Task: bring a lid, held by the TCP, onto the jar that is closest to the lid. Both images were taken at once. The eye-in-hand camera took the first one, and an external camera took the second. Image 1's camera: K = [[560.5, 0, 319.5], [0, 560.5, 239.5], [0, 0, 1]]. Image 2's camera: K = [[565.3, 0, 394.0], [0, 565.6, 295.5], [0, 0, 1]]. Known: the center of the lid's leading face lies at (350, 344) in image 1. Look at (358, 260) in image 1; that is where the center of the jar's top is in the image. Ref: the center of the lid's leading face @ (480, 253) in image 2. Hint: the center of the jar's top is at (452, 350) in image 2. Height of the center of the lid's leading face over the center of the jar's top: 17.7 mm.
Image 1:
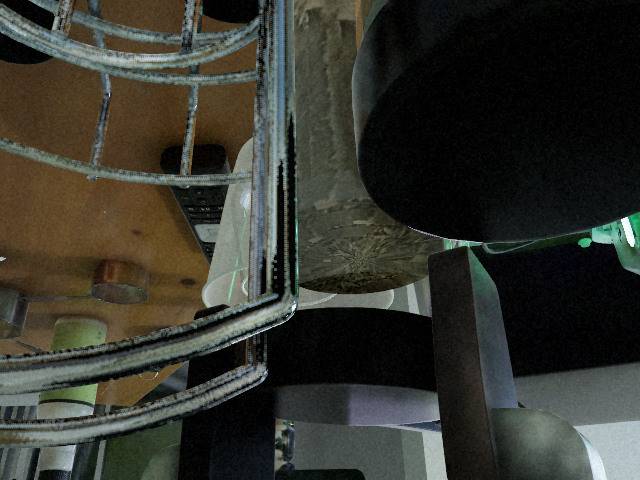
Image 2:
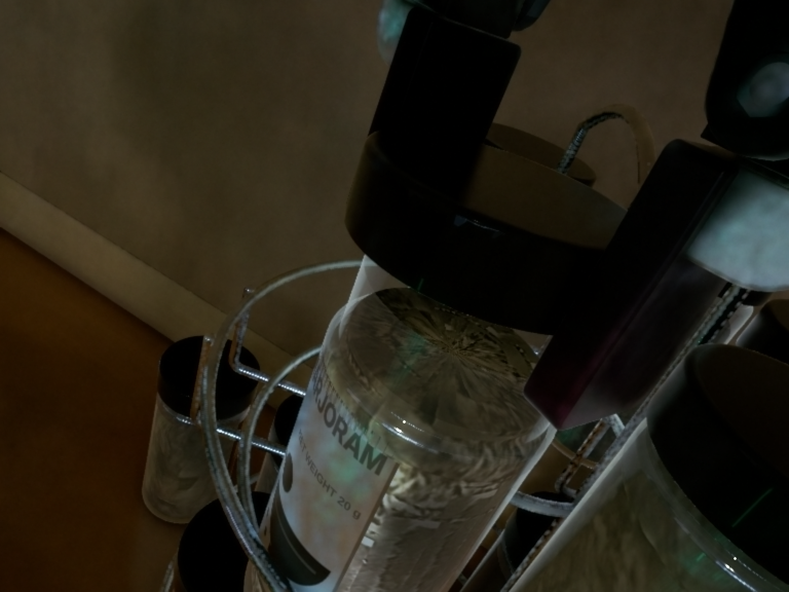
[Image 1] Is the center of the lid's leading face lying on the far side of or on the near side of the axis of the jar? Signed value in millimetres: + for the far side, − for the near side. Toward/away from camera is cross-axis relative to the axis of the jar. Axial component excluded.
+2
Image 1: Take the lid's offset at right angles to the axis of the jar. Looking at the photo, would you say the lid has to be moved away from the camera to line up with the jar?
No
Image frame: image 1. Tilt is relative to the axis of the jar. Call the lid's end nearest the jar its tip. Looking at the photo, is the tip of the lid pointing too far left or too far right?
It's pointing too far right.
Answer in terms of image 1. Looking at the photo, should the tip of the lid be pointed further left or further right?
It should be pointed further left.
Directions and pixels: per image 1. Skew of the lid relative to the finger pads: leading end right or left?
Right
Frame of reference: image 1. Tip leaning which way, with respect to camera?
Toward the camera.
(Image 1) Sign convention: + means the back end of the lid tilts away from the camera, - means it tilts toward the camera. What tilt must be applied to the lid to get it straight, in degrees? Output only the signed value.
-2
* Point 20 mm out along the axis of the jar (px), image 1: (364, 352)
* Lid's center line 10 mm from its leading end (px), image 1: (349, 395)
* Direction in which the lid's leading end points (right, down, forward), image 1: [0.03, -0.90, 0.44]
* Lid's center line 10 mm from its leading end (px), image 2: (504, 195)
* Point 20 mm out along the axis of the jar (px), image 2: (501, 252)
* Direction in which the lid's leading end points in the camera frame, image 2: [-0.29, 0.84, 0.46]
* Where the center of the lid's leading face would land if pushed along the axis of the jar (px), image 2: (440, 338)
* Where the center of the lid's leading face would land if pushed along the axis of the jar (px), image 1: (346, 264)
